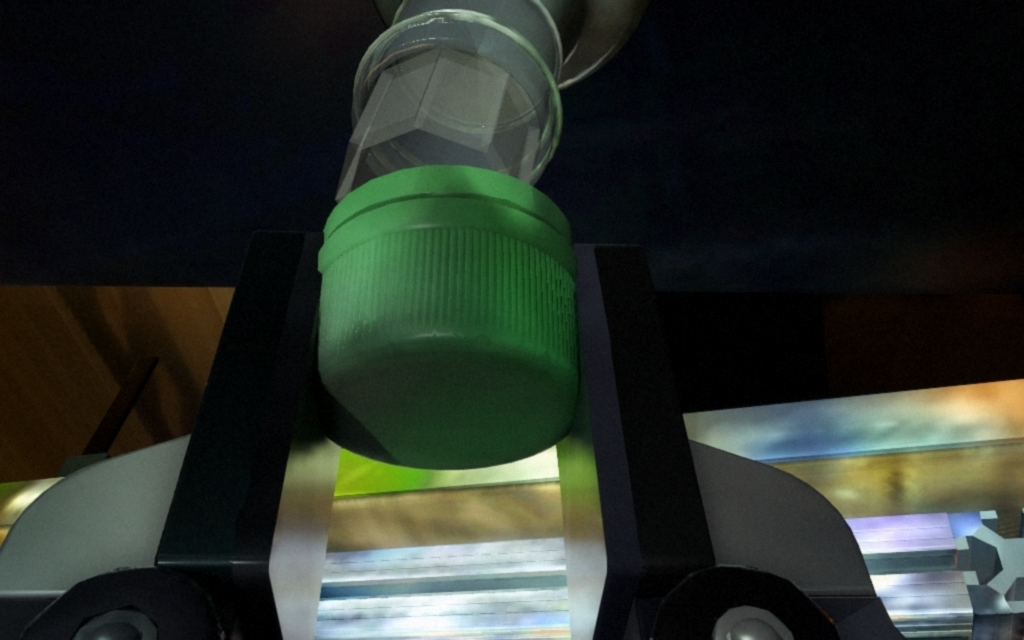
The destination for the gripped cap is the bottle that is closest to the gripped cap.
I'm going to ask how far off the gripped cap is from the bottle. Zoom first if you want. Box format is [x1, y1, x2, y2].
[290, 70, 750, 530]
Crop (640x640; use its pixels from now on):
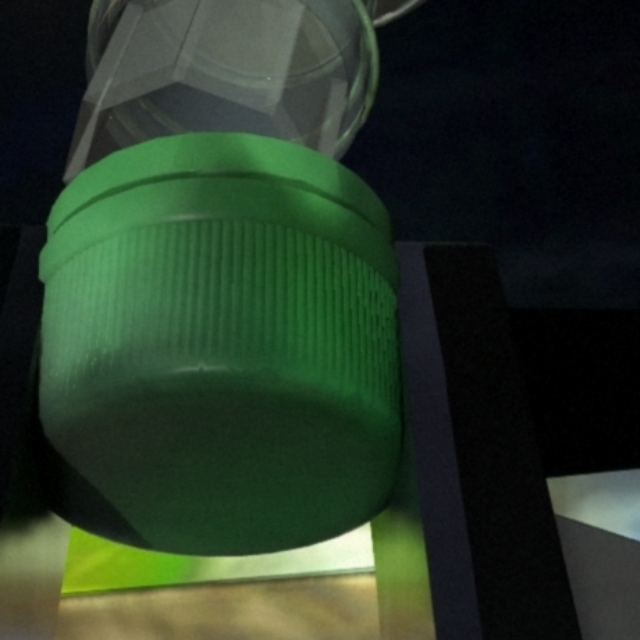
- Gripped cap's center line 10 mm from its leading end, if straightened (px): (195, 346)
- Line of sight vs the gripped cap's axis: 52°
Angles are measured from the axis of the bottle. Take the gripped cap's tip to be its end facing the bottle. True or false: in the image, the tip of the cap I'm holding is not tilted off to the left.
False
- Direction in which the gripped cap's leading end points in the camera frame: [-0.03, -0.83, 0.55]
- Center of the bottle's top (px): (193, 183)
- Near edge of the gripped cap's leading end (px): (267, 133)
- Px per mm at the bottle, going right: 13.1
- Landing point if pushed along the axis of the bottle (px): (240, 184)
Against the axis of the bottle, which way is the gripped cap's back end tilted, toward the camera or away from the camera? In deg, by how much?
10° away
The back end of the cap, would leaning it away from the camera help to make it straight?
No
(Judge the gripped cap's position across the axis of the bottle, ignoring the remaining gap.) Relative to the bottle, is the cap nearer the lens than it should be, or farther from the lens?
Nearer
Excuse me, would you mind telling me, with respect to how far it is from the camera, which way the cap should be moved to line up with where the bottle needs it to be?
Farther from the camera
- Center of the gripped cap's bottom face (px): (221, 251)
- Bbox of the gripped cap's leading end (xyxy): [45, 130, 395, 347]
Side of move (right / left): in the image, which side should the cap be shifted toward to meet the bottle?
Left
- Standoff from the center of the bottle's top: 8.2 mm
